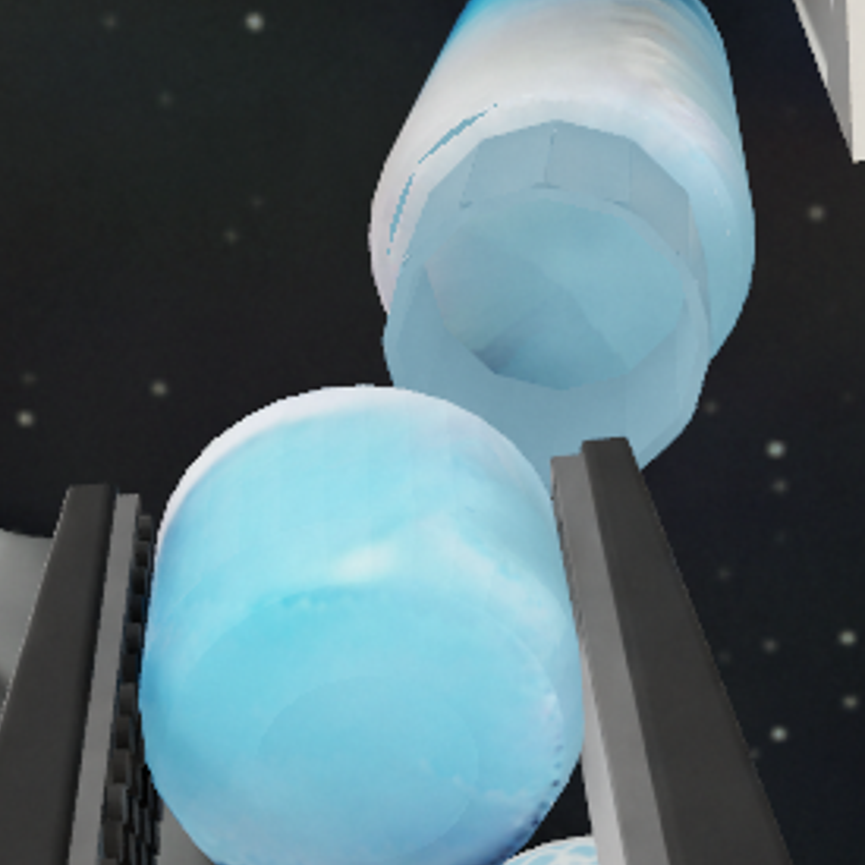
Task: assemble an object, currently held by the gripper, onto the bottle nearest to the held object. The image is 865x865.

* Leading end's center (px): [360, 568]
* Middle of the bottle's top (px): [546, 345]
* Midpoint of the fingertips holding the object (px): [360, 558]
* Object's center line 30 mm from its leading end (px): [366, 753]
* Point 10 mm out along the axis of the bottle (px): [541, 378]
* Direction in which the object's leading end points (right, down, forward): [-0.10, -0.40, 0.91]
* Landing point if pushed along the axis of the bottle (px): [380, 504]
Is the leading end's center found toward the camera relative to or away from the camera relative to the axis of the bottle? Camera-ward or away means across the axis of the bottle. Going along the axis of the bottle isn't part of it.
Away
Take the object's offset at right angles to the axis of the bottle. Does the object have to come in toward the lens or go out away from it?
in
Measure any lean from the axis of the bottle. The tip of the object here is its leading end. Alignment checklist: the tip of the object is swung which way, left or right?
left
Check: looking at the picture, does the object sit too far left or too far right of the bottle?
Too far left
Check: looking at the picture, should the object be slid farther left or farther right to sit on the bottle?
Farther right
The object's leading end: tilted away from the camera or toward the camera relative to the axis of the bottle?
Toward
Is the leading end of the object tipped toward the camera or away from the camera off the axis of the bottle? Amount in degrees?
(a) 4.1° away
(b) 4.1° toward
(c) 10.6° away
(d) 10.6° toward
b
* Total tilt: 10.1°
